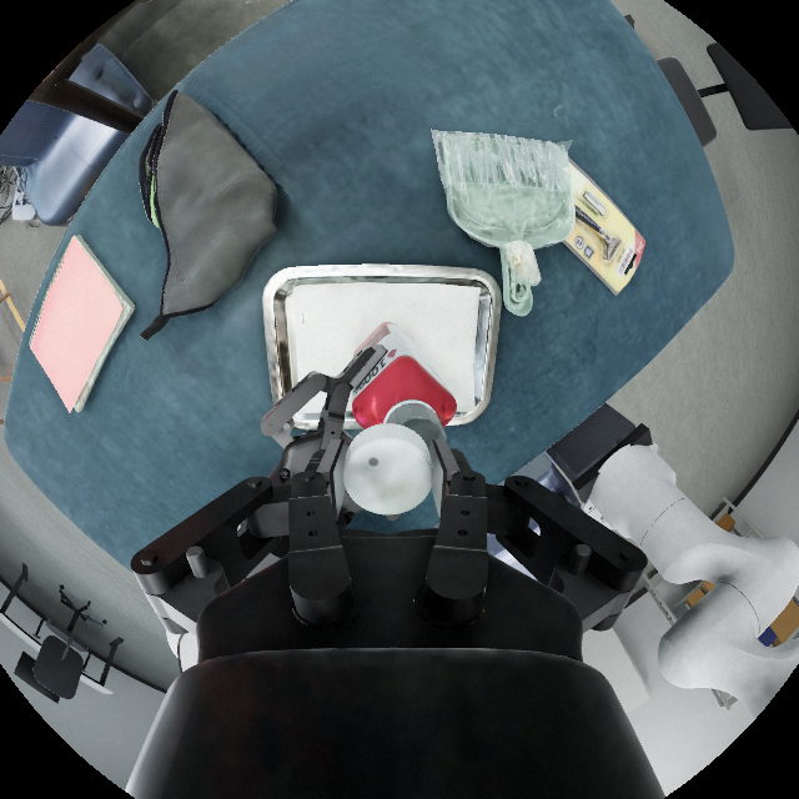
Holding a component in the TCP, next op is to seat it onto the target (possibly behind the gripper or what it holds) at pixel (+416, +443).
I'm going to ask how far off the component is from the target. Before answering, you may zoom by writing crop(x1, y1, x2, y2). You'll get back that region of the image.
crop(280, 340, 490, 550)
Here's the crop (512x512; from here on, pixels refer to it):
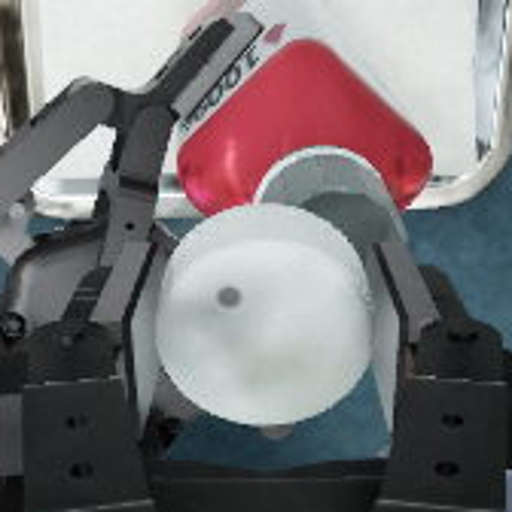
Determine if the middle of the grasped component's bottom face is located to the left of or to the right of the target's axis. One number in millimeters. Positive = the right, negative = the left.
-17
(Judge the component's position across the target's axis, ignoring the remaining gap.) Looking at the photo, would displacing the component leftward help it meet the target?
No
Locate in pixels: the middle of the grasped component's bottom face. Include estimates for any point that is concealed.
(264, 295)
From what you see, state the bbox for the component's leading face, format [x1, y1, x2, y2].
[163, 201, 366, 378]
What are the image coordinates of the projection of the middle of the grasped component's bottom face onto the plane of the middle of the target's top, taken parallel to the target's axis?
(254, 231)
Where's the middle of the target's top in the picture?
(334, 251)
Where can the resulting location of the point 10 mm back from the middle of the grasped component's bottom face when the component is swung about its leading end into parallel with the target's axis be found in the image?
(269, 325)
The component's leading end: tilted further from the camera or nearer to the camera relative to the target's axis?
Further
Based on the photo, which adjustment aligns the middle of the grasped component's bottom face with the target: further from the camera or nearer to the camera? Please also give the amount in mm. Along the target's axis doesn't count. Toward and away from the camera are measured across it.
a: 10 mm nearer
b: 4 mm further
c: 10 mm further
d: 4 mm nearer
c
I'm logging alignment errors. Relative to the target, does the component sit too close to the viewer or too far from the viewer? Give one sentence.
It sits too close to the viewer.
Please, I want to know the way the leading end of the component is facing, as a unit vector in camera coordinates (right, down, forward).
[-0.05, -0.31, 0.95]
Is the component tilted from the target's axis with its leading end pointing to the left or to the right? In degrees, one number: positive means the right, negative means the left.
3
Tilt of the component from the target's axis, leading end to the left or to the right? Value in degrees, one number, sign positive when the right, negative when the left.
3
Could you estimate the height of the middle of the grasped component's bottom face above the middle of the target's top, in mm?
25
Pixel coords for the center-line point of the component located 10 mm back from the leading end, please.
(265, 320)
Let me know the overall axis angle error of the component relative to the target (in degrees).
8
